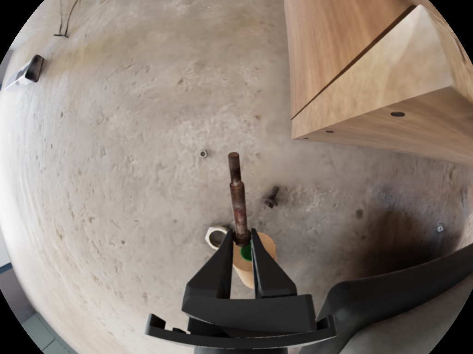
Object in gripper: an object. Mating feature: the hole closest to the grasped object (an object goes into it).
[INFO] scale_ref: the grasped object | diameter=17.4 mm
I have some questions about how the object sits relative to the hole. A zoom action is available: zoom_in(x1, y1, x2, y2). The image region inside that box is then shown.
zoom_in(190, 190, 290, 290)
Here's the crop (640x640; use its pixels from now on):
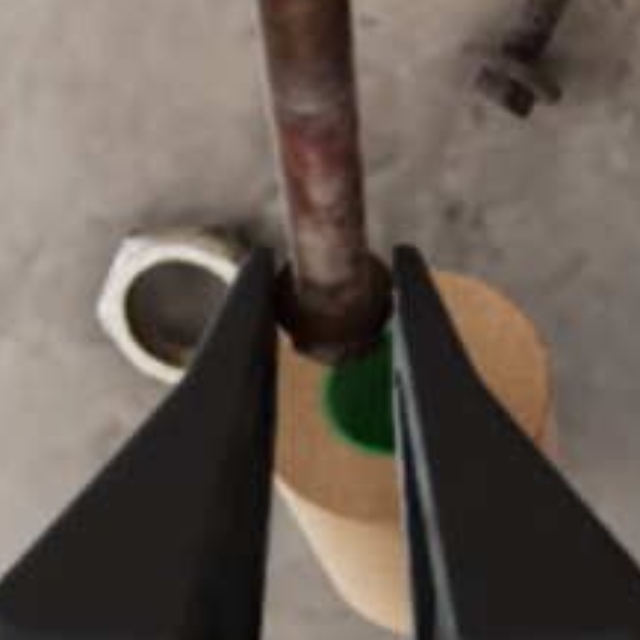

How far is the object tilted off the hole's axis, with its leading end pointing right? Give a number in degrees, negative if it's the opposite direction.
-7

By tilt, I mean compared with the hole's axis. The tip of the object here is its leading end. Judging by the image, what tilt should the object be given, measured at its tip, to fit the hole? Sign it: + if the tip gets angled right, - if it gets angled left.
7°
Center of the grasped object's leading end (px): (338, 330)
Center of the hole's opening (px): (397, 388)
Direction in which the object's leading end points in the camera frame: [0.08, 0.80, 0.59]
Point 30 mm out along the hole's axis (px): (366, 285)
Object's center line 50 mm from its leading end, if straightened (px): (256, 99)
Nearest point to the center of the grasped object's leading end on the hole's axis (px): (377, 321)
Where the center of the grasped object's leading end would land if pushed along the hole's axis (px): (362, 397)
